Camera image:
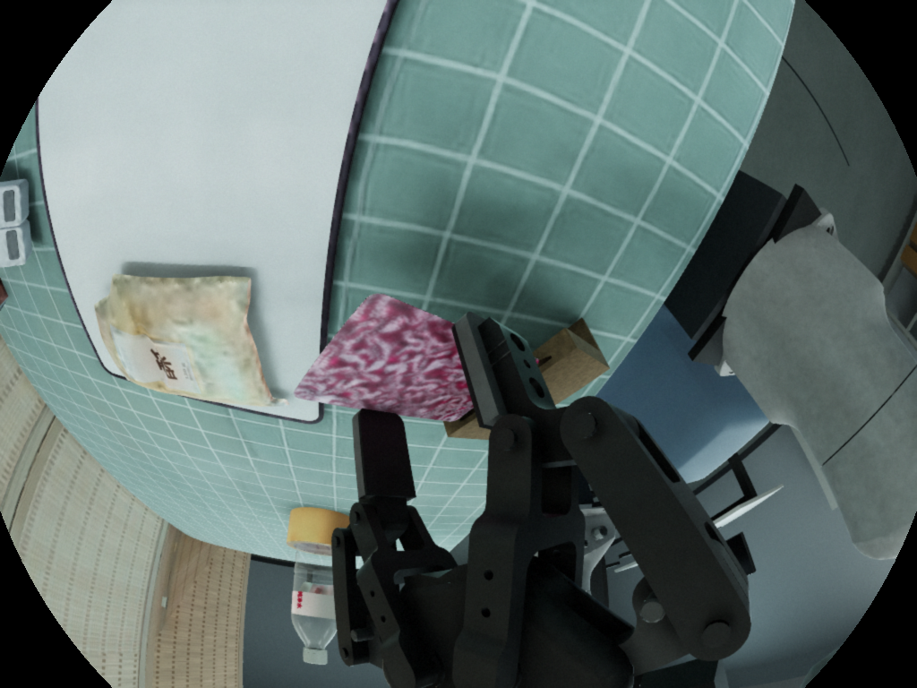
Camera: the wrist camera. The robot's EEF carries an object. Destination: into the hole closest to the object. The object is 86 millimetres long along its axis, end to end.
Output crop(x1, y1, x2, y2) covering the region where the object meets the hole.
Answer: crop(280, 250, 650, 620)
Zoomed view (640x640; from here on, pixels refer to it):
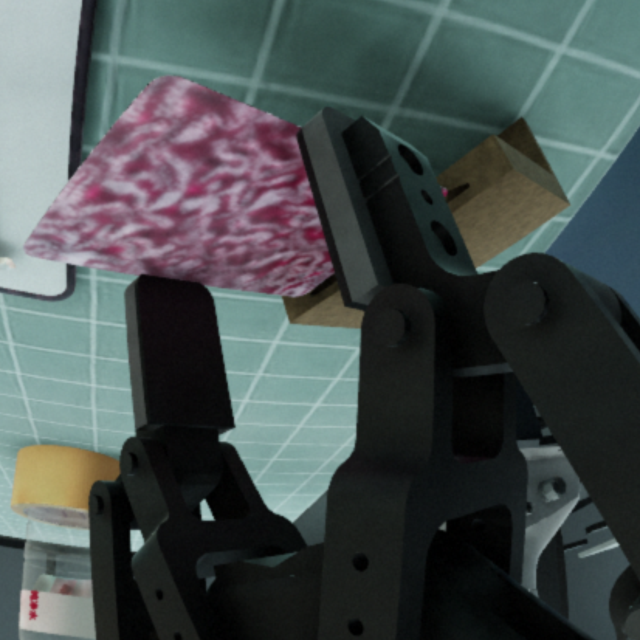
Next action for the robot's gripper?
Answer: Shift the object 2.9 mm up in the image and 2.0 mm away from the camera. Then guide it straight in.
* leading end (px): (371, 247)
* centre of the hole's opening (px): (381, 239)
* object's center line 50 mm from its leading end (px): (228, 214)
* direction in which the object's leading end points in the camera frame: [0.67, 0.24, 0.70]
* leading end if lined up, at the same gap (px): (368, 236)
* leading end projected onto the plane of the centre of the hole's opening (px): (384, 251)
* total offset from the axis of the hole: 3.6 mm
